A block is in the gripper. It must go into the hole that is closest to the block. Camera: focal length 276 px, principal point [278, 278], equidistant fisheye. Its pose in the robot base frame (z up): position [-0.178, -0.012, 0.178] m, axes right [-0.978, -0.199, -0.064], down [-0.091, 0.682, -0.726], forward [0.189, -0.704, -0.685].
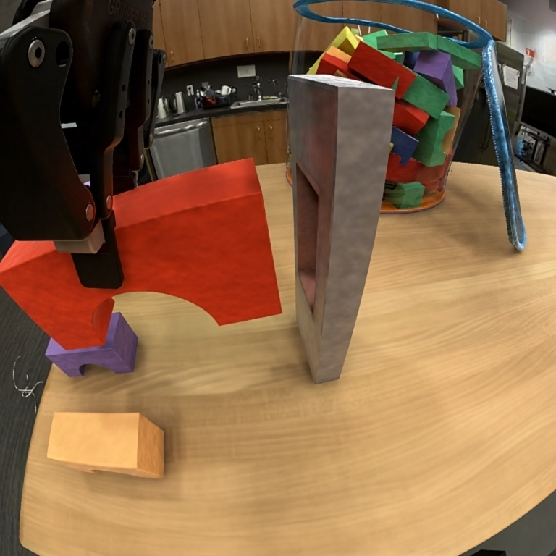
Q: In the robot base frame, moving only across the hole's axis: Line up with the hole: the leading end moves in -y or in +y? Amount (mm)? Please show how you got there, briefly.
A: Move down in the image ≈ 4.5 mm, along [-0.22, 0.55, -0.81]
Move away from the camera ≈ 4.1 mm, along [0.30, -0.75, -0.59]
y: 4.5 × 0.55 + 4.1 × -0.75 = -0.6 mm
Answer: -y, 0.6 mm

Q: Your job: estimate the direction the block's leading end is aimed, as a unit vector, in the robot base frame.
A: [-0.93, -0.36, 0.06]

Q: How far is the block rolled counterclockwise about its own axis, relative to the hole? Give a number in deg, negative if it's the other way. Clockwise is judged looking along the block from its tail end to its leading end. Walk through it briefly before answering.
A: Across its leading end, its midline runs from [256, 171] to [276, 289]
Matched to the hole, that would run from [256, 171] to [277, 290]
So it's rolled about 1° clockwise
Answer: -1

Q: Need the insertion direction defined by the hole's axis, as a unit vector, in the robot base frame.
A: [-0.93, -0.37, 0.00]

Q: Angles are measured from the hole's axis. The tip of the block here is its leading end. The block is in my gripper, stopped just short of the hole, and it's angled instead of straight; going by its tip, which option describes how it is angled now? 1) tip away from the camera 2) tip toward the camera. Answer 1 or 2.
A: 2

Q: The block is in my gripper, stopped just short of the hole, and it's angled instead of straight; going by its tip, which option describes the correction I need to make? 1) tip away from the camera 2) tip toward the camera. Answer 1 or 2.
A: 1

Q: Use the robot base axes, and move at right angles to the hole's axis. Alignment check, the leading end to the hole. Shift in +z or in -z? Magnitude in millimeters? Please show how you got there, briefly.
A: Move down in the image ≈ 4.5 mm, along [-0.22, 0.55, -0.81]
Move away from the camera ≈ 4.1 mm, along [0.30, -0.75, -0.59]
z: 4.5 × -0.81 + 4.1 × -0.59 = -6.1 mm
Answer: -z, 6.1 mm
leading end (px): [268, 240]
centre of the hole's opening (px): [305, 243]
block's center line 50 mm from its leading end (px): [172, 261]
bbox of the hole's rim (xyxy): [295, 162, 318, 316]
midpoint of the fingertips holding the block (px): [112, 259]
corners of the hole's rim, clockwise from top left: [295, 162], [318, 195], [313, 316], [298, 271]
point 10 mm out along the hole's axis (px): [286, 246]
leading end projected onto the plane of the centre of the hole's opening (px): [306, 234]
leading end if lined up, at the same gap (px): [269, 249]
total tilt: 3 degrees
